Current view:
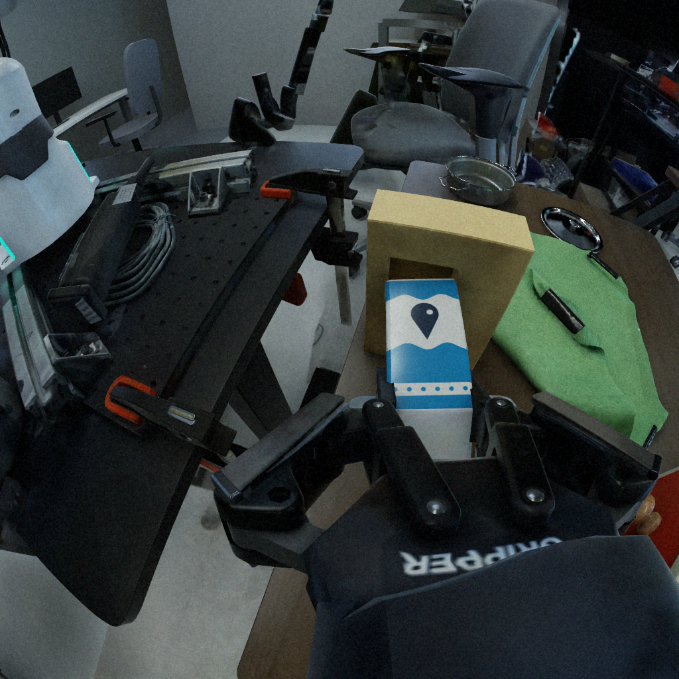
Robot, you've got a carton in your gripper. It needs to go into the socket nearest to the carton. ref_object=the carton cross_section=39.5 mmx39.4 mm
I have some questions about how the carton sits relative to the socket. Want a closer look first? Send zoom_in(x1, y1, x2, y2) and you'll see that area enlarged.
zoom_in(300, 210, 570, 480)
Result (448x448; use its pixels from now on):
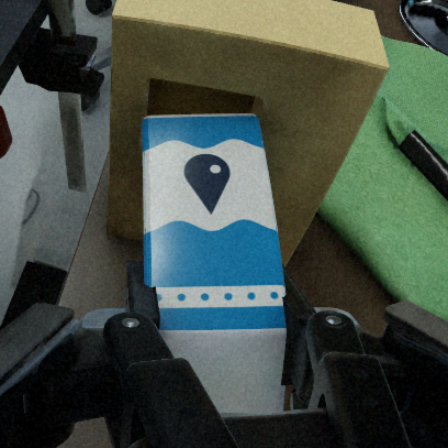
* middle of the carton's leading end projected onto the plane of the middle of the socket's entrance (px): x=199, y=141
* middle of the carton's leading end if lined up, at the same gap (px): x=196, y=136
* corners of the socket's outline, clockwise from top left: x=145, y=77, x=265, y=98, x=241, y=174, x=138, y=156
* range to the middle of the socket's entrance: 19.6 cm
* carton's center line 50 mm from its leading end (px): x=208, y=274
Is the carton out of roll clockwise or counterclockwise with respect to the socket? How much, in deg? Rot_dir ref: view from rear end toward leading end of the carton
counterclockwise, 7°
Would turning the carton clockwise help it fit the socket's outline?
Yes.
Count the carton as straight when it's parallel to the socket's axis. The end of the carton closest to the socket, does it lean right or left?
It leans left.
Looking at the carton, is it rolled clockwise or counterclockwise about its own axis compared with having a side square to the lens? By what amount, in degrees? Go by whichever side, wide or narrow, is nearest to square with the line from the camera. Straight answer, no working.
clockwise, 5°
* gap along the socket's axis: 4 mm
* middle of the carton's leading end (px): x=198, y=148
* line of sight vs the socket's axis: 46°
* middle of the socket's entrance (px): x=197, y=128
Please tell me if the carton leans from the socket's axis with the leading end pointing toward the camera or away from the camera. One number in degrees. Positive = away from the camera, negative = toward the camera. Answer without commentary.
-2
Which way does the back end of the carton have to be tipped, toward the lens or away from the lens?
Toward the lens
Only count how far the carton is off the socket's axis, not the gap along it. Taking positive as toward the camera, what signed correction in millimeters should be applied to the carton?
+6 mm
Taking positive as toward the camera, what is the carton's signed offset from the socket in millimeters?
-6 mm
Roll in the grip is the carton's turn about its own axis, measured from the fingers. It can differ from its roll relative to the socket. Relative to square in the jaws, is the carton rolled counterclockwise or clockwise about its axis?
counterclockwise
